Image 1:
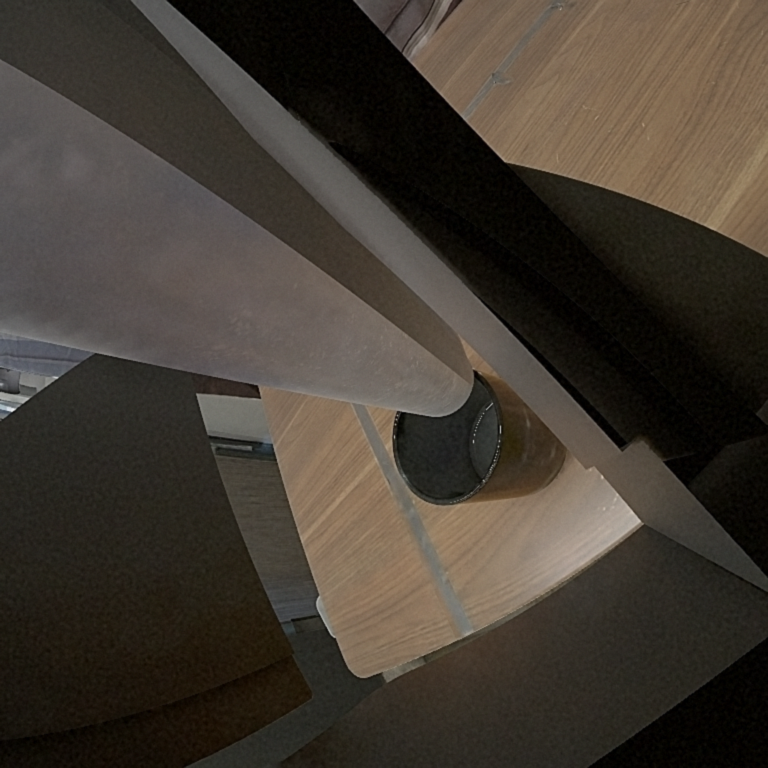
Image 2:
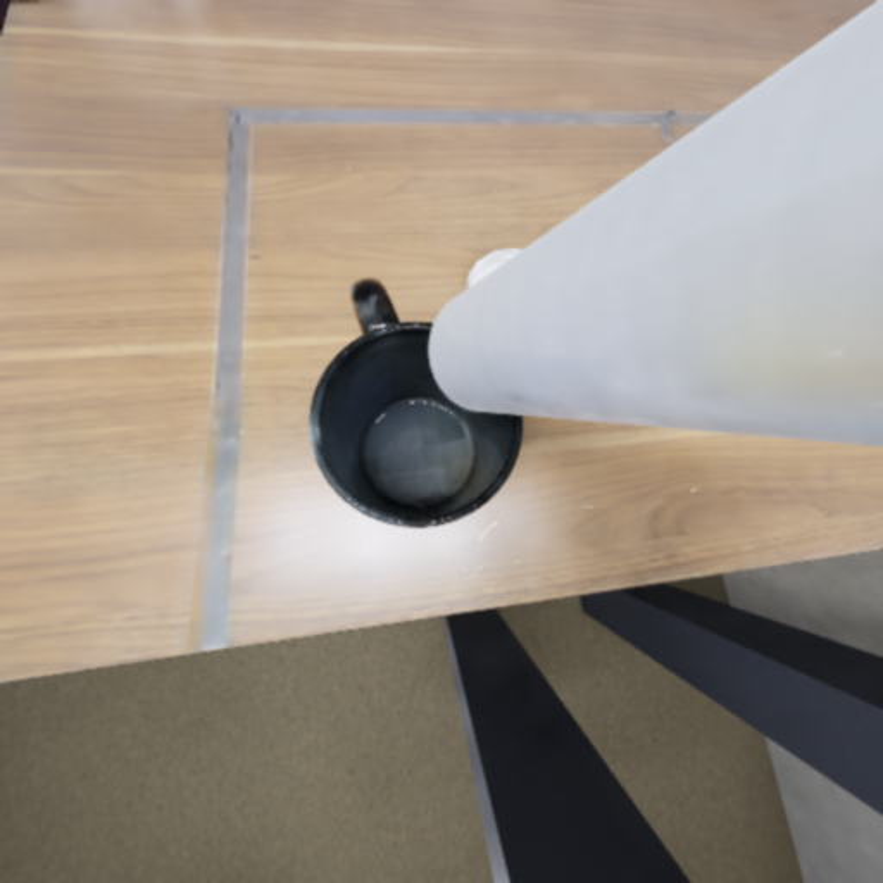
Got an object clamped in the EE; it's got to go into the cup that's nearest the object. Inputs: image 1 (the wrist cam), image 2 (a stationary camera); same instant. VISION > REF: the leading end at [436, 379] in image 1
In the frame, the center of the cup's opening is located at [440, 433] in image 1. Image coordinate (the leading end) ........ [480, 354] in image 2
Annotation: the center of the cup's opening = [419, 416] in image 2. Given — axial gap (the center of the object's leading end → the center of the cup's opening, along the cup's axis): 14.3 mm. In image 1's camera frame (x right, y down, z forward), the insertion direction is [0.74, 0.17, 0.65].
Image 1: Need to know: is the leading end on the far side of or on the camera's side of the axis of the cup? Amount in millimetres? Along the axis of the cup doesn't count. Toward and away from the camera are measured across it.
1 mm to the camera's side

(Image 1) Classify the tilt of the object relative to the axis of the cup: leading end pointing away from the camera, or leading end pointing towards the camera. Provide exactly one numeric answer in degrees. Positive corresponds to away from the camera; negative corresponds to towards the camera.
28

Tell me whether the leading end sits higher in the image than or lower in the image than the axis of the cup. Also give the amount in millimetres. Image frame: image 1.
33 mm higher

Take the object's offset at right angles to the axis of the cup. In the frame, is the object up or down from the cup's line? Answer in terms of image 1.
It's up from the line in the frame.

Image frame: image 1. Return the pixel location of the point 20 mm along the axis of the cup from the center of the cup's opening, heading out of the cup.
[418, 431]

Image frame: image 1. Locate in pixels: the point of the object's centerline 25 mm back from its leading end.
[426, 373]

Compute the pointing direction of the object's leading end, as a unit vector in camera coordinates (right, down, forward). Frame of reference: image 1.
[0.36, 0.13, 0.92]

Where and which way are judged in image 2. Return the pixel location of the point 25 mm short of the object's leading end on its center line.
[522, 343]

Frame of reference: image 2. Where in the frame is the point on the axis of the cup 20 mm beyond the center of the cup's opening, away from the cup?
[419, 400]

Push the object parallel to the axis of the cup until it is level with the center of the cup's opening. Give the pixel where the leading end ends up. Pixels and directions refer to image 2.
[474, 369]

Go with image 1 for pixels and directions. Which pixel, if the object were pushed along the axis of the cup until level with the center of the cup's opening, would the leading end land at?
[451, 383]

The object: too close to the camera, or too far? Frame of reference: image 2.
Too far

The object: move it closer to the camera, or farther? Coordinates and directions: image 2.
Closer
